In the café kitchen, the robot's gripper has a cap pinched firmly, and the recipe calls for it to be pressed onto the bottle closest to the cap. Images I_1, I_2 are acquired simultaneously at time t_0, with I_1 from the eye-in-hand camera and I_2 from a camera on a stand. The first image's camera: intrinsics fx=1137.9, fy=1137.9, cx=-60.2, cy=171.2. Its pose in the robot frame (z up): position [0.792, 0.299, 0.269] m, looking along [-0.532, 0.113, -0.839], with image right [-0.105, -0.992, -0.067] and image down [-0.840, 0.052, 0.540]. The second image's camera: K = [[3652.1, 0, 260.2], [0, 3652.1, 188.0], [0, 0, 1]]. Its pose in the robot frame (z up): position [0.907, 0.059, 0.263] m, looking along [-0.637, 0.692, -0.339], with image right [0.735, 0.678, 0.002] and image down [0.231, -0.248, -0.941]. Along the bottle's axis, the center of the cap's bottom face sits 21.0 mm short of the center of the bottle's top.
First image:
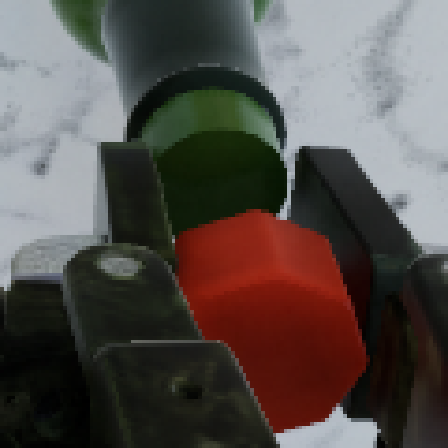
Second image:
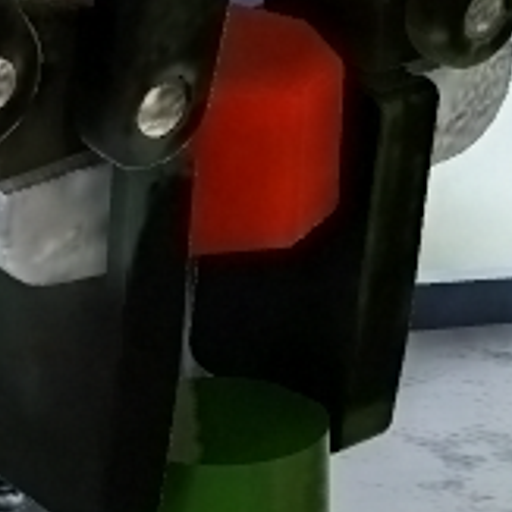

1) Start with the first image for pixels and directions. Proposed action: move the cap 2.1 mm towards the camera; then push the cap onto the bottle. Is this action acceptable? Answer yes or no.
No. Swing the cap's tail end 5° away from the camera, pivoting on its leading end. Then make that move, and push it straight on.
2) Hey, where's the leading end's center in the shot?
[244, 294]
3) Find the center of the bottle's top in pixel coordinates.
[216, 190]
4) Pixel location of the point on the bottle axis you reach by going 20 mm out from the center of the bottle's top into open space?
[238, 277]
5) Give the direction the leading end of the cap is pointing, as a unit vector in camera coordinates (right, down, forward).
[0.07, -0.45, 0.89]
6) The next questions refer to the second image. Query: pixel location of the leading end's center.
[196, 197]
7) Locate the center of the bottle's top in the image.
[218, 419]
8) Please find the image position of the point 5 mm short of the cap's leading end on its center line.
[199, 145]
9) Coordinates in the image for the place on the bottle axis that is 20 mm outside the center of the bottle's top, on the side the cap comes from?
[218, 210]
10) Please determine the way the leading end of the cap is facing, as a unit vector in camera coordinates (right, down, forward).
[-0.07, 0.91, 0.41]
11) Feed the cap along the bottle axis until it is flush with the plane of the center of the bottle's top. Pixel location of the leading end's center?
[197, 415]
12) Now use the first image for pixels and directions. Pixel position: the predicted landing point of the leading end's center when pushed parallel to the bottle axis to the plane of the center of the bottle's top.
[221, 201]
